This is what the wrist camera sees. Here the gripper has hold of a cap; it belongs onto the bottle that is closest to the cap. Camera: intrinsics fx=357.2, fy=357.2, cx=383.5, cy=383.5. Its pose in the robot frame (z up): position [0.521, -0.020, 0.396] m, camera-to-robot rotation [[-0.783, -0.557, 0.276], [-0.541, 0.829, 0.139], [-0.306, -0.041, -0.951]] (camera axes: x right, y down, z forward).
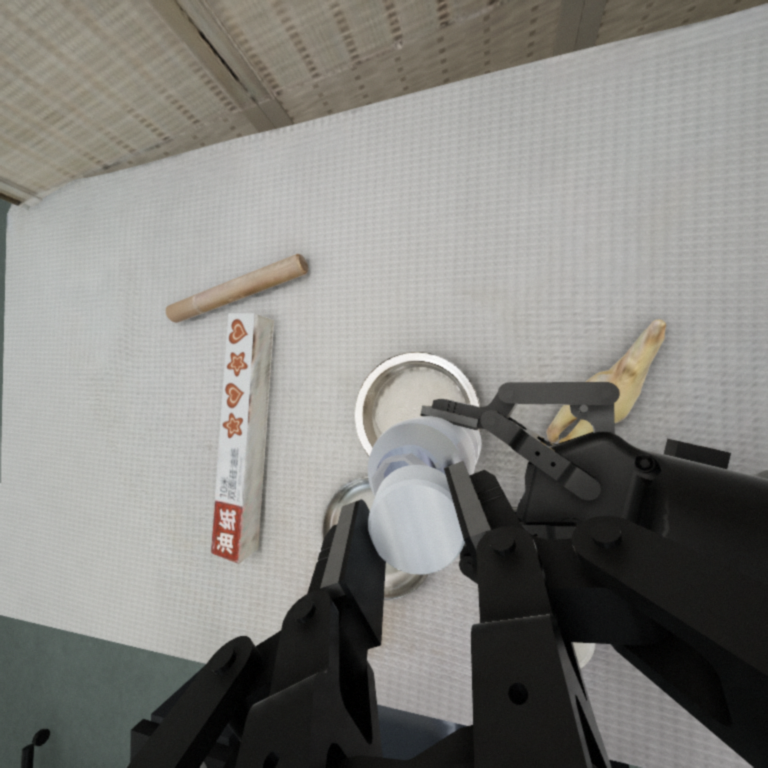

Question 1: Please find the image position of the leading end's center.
(418, 507)
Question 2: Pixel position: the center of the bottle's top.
(398, 486)
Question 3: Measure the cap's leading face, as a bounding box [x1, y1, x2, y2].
[374, 464, 462, 549]
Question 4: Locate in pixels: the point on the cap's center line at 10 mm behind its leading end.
(417, 520)
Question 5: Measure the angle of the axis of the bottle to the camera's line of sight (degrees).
20
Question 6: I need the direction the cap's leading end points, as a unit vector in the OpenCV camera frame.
[0.13, -0.08, 0.99]
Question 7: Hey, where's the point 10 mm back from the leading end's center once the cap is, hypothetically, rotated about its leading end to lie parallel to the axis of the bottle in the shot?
(411, 516)
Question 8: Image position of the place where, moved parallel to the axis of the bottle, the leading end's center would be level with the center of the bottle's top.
(431, 489)
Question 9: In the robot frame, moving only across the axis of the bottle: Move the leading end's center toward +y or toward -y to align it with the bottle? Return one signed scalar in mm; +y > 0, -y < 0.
+7.8
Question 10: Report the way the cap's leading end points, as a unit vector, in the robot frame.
[0.22, 0.00, -0.98]
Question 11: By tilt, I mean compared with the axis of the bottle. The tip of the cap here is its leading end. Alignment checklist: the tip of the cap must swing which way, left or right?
right
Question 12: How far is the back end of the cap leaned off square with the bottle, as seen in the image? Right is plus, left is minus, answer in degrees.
10°
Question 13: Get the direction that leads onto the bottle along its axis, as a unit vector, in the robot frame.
[0.00, 0.00, -1.00]
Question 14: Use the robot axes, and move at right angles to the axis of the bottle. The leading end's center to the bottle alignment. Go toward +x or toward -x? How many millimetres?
12.1 mm +x
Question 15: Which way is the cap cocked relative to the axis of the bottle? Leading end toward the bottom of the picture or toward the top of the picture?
Up
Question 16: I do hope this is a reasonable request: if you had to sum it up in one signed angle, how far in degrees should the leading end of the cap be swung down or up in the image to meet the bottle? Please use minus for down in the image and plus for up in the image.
-7°
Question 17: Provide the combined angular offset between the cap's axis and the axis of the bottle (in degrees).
13
